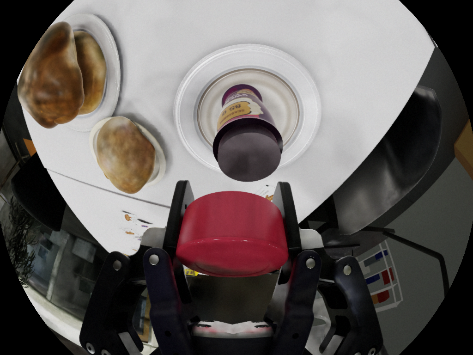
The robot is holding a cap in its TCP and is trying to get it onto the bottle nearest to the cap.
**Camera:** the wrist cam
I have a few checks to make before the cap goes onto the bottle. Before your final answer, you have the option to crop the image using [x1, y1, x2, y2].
[140, 90, 390, 340]
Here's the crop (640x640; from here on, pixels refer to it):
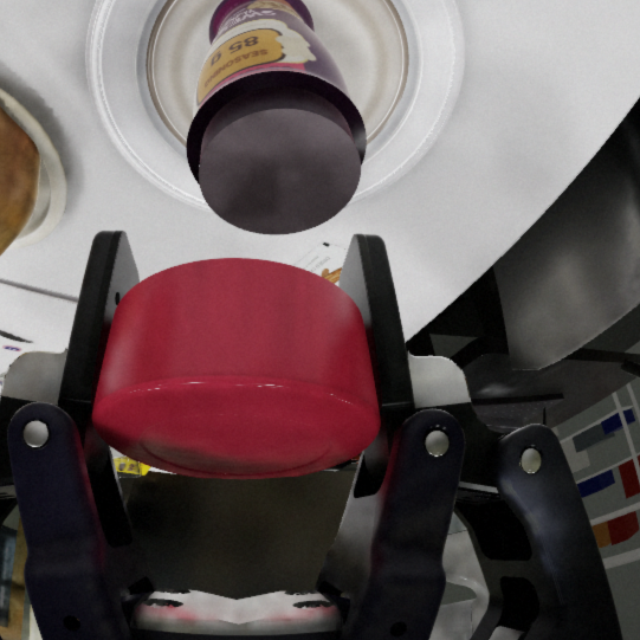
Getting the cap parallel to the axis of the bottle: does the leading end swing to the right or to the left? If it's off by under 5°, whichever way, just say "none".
none
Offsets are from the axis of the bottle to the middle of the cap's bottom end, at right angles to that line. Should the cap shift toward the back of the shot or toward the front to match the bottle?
Toward the front
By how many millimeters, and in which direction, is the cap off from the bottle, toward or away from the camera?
4.5 mm away from the camera
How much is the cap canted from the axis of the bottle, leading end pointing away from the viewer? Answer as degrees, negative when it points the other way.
+5.5
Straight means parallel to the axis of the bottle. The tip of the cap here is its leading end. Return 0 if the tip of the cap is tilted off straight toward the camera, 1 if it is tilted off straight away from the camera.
1
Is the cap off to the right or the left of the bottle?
It's off to the left.
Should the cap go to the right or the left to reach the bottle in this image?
The right
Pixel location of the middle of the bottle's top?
(280, 179)
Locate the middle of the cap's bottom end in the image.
(238, 344)
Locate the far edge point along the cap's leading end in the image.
(246, 398)
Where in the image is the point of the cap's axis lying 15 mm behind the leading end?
(236, 413)
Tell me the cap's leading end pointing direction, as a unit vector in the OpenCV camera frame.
[0.01, -0.65, 0.76]
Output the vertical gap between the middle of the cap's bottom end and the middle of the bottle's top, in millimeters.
43.6
